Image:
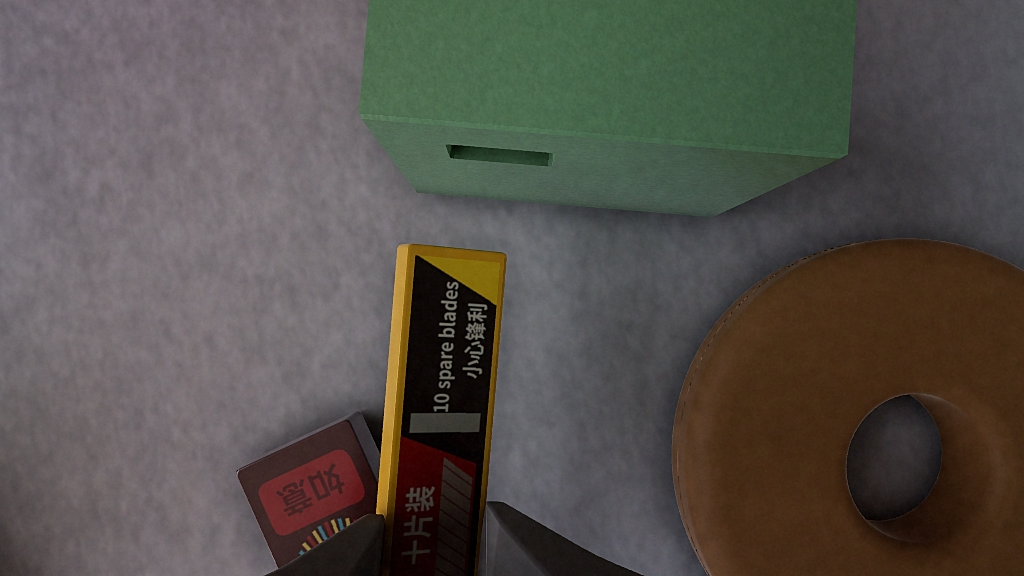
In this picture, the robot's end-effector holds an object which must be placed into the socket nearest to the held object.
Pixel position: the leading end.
(452, 248)
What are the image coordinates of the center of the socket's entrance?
(500, 155)
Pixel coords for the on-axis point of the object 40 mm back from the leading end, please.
(430, 514)
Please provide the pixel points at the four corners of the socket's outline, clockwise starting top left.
(445, 144), (556, 153), (551, 166), (450, 158)
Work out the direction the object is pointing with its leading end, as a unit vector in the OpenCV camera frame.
[0.08, -1.00, -0.02]
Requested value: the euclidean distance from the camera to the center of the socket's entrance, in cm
9.4 cm
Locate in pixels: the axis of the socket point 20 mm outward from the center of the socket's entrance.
(489, 288)
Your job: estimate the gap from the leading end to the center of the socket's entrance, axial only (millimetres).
15 mm
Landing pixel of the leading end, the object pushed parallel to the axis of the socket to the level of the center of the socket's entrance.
(460, 151)
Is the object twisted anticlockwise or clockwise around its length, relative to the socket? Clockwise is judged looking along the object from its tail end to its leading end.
clockwise
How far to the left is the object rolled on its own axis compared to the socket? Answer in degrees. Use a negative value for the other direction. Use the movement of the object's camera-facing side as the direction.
-21.8
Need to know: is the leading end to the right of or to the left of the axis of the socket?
left
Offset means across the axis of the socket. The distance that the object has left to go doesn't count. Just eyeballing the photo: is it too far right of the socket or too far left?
It's too far left.
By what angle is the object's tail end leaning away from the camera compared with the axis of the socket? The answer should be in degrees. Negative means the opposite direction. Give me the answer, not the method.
3.5
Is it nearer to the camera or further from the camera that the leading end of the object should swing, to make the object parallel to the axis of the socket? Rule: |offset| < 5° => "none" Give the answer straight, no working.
none
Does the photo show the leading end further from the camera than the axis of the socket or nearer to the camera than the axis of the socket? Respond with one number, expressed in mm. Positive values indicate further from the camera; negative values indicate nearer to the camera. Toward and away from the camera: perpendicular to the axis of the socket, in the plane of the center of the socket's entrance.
0
